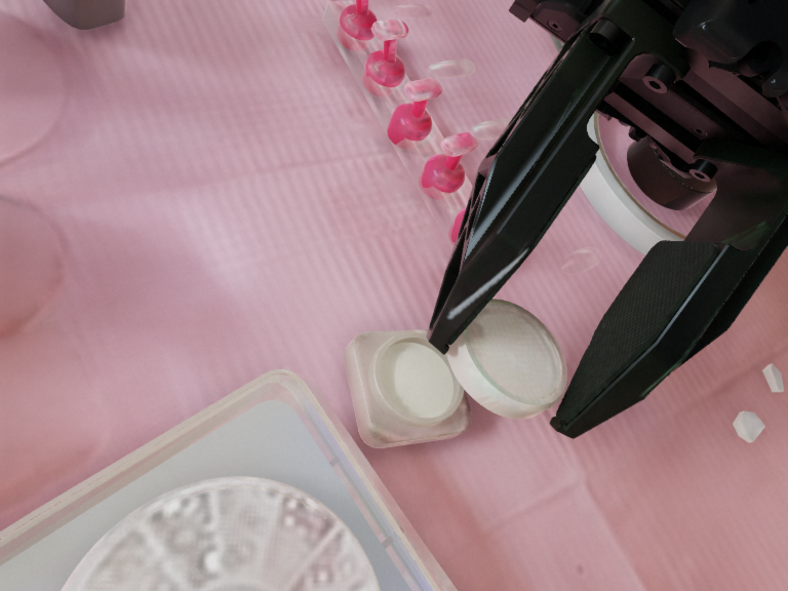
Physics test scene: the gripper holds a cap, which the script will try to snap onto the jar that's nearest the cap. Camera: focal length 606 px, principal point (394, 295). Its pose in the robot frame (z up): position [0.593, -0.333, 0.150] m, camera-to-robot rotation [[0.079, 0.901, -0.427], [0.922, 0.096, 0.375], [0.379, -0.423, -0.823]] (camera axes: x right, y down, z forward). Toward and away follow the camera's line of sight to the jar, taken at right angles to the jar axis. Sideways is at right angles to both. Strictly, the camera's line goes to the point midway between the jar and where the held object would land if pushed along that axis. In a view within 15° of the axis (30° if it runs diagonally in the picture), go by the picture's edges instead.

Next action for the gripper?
Swing the cap's rear end 4 degrees down in the image and 10 degrees towards the camera, pivoting on its leading end. Shift the cap 8.2 mm up in the image and 10.3 mm towards the camera. Then slide it straight on.
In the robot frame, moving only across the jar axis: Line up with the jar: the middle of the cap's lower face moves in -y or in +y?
-y
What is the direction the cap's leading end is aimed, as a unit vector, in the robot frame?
[0.15, -0.10, -0.98]
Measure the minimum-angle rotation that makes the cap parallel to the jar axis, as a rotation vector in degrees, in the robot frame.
[6, 9, 0]
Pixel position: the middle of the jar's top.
(420, 376)
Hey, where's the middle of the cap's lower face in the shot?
(500, 362)
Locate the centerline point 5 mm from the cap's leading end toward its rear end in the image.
(512, 352)
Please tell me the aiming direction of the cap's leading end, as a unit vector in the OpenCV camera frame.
[-0.45, 0.54, 0.71]
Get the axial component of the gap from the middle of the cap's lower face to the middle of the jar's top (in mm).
17.9
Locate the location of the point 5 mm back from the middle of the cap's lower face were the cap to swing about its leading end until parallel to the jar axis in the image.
(511, 355)
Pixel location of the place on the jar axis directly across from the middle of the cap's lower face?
(452, 353)
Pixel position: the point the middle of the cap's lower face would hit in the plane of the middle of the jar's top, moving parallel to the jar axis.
(465, 384)
